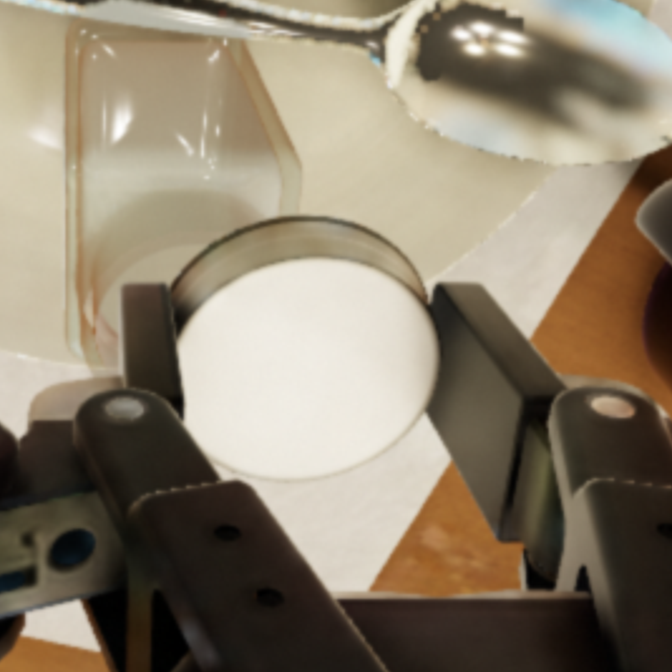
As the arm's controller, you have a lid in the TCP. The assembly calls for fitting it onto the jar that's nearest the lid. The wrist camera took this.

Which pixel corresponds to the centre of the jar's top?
[192, 331]
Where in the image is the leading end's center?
[290, 336]
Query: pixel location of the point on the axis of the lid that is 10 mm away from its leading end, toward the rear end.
[301, 372]
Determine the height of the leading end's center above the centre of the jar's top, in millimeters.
6 mm
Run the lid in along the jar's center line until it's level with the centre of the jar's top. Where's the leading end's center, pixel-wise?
[283, 315]
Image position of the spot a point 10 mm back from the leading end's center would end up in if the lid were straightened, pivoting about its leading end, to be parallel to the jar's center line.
[301, 372]
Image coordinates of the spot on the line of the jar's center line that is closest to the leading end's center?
[196, 352]
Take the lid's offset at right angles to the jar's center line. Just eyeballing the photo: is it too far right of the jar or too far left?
It's too far right.
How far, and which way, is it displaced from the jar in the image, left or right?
15 mm right
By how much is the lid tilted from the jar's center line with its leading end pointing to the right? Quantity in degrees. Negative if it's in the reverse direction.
0
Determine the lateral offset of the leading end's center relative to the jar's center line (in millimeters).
15 mm
